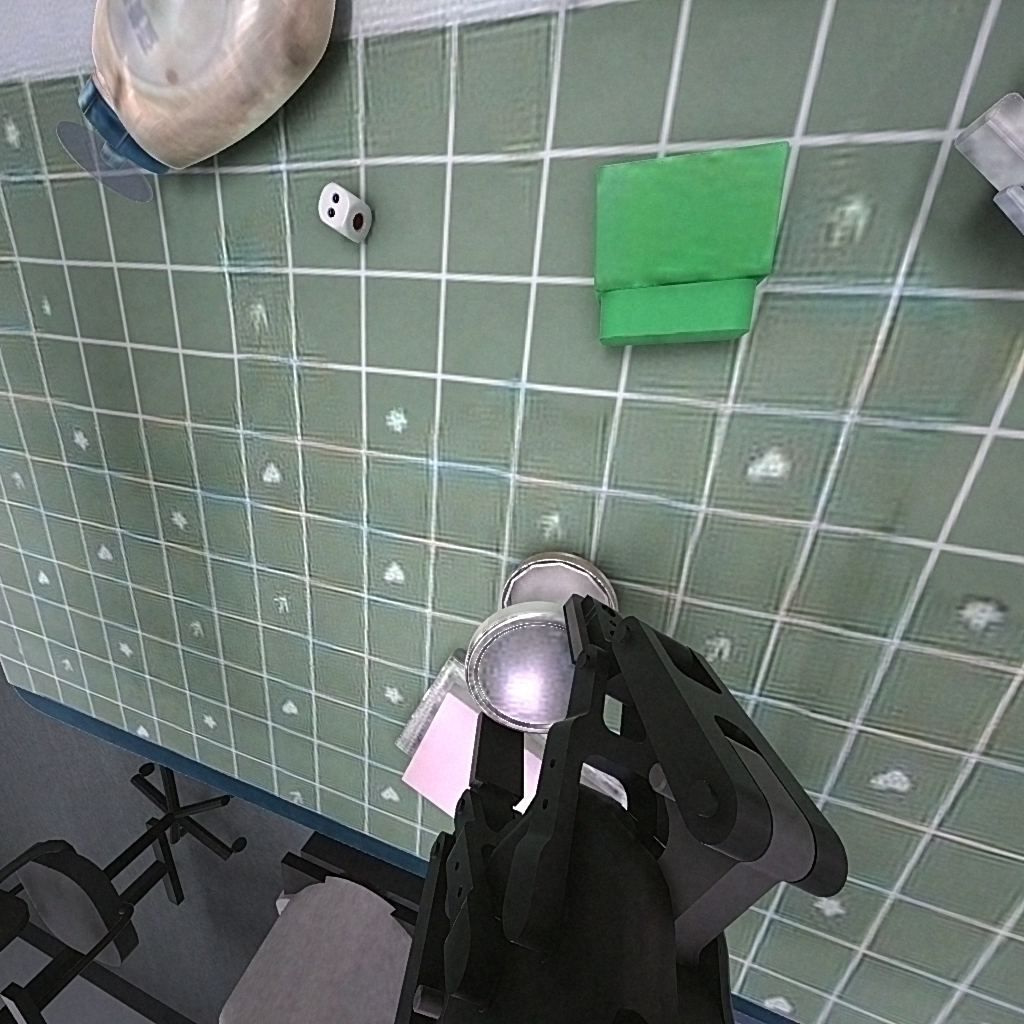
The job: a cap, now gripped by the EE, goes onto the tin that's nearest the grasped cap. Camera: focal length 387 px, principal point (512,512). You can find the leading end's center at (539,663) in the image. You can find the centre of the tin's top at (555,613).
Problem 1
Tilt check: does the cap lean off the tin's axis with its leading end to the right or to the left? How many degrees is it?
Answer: 13.8° left

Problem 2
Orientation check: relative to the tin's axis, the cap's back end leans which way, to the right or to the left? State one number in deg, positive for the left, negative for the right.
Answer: -13.8

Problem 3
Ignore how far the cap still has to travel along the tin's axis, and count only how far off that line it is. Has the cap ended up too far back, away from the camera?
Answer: Yes

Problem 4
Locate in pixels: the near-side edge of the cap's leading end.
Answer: (560,603)

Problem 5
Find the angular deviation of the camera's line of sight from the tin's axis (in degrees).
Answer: 31.1

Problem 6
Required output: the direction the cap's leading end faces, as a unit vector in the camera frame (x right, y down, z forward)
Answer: [0.05, -0.33, 0.94]

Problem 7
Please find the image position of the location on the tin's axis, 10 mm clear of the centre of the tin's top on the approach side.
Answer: (552,622)

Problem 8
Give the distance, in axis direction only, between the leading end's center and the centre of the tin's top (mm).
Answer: 39.5

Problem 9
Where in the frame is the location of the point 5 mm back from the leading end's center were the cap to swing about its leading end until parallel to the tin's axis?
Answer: (536,670)

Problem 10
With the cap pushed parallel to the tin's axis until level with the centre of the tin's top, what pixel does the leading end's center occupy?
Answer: (554,619)

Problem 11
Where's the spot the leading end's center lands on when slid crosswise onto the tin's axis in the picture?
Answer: (540,656)
